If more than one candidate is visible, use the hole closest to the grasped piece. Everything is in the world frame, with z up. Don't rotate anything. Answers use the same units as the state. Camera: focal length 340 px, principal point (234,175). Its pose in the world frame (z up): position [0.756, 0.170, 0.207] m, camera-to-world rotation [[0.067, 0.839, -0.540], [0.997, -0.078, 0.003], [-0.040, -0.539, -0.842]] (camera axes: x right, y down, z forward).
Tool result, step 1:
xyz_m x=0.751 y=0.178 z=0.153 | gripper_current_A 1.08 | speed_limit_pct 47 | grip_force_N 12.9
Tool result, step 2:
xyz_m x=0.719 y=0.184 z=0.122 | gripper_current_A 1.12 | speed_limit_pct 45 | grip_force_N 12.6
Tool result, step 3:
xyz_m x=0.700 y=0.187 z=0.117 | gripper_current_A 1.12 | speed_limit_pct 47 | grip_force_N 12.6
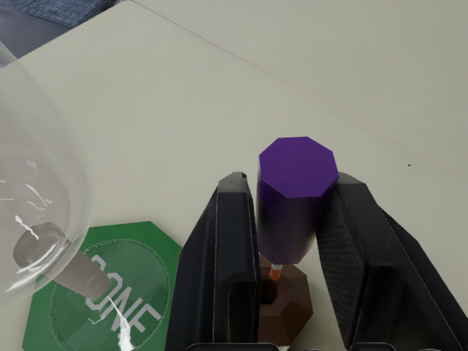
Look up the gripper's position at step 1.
x=0.751 y=0.178 z=0.153

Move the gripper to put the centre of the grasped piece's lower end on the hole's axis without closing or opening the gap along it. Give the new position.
x=0.701 y=0.184 z=0.117
